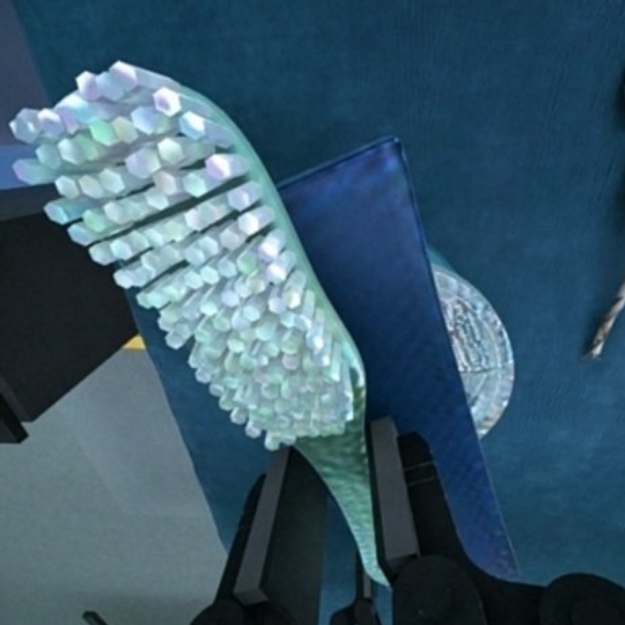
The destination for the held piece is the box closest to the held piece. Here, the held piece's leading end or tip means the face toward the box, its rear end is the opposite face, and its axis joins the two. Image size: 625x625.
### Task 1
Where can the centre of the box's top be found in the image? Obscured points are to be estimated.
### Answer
(391, 462)
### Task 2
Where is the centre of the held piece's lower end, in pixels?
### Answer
(334, 435)
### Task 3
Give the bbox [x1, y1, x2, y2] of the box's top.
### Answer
[151, 134, 522, 593]
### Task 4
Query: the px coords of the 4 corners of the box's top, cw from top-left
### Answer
(151, 248), (397, 134), (522, 578), (389, 593)
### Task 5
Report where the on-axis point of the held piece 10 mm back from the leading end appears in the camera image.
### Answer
(332, 467)
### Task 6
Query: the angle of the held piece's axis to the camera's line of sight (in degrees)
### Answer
47.2
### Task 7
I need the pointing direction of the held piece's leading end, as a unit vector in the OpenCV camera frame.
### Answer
[0.03, -0.53, 0.85]
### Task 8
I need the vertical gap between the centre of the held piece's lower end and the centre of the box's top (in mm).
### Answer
4.1
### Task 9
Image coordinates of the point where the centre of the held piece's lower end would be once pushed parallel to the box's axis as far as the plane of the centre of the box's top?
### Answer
(336, 424)
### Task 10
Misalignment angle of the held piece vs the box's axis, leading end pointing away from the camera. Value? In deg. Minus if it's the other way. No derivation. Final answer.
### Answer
-0.7
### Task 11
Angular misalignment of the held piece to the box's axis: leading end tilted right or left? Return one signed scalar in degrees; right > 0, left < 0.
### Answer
-1.9
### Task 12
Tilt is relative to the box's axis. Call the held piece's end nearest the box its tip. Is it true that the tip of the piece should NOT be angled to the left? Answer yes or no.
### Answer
yes
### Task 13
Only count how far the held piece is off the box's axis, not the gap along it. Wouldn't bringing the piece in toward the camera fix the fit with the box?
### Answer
No
